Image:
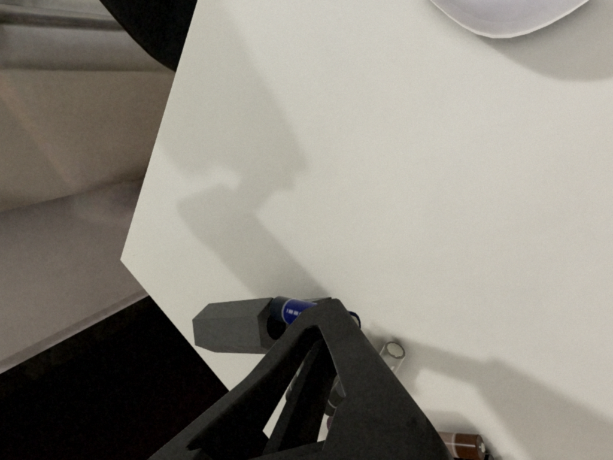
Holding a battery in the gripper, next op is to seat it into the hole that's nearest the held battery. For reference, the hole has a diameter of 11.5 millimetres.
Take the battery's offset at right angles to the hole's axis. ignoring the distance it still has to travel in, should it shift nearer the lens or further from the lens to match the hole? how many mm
further from the lens, 1.7 mm

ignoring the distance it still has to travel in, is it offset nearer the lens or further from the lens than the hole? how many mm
nearer the lens, 1.7 mm

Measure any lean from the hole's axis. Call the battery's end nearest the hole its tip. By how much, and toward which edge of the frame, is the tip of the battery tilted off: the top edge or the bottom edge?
11.0° toward the top edge

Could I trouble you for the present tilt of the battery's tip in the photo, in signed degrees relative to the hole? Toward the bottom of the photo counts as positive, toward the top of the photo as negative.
-11.0°

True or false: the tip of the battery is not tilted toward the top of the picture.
False

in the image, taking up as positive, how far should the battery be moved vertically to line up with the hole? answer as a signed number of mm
-7.5 mm

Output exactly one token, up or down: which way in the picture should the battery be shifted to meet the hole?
down

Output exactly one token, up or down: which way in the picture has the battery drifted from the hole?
up

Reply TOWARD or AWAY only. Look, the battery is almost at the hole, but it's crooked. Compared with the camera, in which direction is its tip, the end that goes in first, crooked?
AWAY
